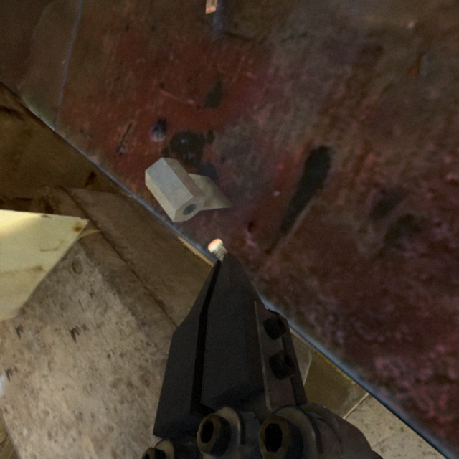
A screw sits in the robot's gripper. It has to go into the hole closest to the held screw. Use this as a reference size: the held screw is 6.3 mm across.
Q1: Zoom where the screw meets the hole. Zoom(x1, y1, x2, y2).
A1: zoom(150, 180, 250, 280)
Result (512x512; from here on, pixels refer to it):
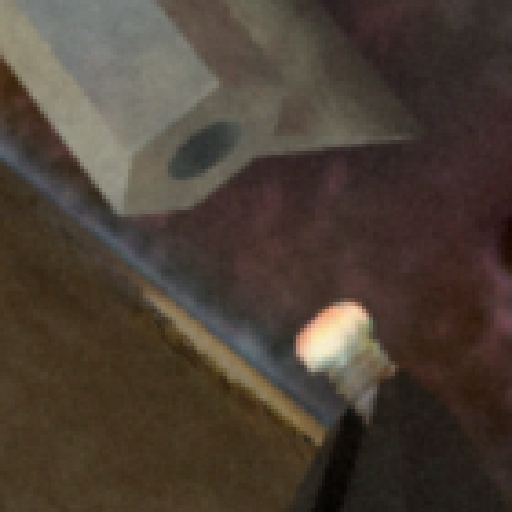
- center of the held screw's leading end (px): [319, 318]
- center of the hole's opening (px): [204, 150]
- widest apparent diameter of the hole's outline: 86 px
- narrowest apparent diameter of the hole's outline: 37 px
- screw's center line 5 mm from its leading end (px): [357, 367]
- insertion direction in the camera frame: [-0.60, -0.75, 0.28]
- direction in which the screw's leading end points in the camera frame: [-0.62, -0.77, 0.17]
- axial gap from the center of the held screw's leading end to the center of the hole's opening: 16.5 mm
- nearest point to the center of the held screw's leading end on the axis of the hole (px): [322, 303]
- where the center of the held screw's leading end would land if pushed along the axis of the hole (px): [205, 168]
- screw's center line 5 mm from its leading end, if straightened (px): [356, 366]
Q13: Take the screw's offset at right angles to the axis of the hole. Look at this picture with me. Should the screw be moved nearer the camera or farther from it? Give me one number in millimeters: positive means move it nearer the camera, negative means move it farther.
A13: +2.8 mm
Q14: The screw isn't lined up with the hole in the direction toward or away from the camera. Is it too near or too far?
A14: Too far
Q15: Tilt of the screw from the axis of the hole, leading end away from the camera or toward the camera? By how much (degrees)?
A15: 7° toward
